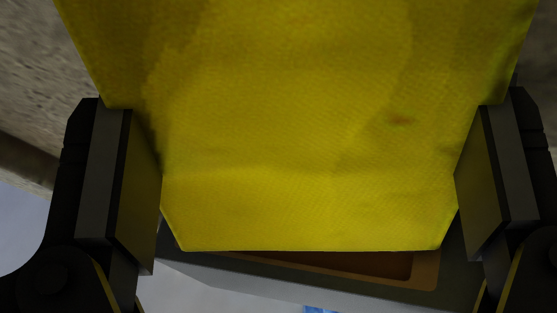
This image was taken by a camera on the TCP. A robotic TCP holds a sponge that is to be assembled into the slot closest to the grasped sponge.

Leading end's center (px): (310, 230)
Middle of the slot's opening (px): (299, 237)
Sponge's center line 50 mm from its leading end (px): (307, 118)
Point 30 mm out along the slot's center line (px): (264, 203)
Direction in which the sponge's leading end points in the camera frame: [-0.02, 0.55, 0.84]
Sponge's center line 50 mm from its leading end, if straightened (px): (238, 153)
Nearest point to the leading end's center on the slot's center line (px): (282, 221)
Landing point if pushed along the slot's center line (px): (324, 245)
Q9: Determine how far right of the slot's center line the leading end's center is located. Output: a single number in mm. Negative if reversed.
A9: 8.8
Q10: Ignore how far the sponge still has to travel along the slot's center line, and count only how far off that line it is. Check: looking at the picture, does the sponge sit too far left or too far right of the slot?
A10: Too far right
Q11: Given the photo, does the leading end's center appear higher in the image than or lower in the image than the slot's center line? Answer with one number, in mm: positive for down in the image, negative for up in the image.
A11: 3.7
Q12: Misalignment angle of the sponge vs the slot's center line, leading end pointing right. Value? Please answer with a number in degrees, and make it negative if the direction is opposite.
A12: -17
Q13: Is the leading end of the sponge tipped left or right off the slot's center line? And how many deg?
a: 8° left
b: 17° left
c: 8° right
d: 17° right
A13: b
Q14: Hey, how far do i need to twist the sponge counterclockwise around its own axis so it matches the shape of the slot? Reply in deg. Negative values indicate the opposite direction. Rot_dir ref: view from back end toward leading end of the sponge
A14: -16
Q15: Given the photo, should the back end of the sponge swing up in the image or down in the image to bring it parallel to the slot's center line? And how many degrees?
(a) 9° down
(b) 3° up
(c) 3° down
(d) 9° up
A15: a
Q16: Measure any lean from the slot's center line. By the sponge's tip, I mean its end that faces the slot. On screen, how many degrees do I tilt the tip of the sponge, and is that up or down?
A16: 9°, up
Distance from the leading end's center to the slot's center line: 9.6 mm
